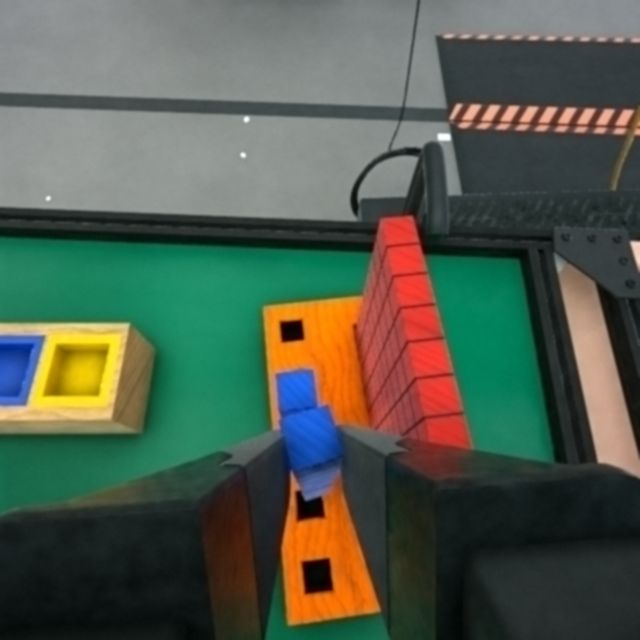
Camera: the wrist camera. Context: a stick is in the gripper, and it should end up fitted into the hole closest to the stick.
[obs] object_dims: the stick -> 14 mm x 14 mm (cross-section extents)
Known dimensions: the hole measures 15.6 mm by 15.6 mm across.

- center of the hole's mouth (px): (310, 503)
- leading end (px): (313, 483)
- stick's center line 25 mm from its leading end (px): (313, 479)
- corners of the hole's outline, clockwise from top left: (294, 490), (322, 486), (326, 517), (297, 521)
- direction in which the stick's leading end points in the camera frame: [-0.01, 0.44, 0.90]
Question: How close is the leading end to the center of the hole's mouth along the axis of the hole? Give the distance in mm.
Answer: Can't tell exactly from nearly end-on: probably 0 to 16 mm. A side view would help.
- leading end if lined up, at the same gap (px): (309, 503)
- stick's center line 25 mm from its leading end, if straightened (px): (313, 481)
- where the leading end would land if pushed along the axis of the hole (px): (313, 484)
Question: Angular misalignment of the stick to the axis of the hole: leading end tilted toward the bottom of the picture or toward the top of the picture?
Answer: down
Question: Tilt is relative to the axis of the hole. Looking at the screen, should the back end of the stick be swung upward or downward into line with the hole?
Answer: downward
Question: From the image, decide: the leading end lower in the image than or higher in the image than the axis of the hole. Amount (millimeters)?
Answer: higher, 10 mm
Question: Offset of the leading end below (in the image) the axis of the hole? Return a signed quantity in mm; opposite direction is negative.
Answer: -10
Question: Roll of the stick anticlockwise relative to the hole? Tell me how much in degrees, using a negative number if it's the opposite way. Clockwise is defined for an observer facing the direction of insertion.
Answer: 10
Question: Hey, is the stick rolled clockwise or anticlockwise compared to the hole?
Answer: anticlockwise
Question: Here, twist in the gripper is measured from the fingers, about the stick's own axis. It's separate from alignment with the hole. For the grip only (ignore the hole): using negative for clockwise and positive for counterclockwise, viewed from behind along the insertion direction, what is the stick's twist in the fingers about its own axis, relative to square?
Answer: 13°
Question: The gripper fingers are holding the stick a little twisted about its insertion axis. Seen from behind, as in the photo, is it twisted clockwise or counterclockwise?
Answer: Counterclockwise
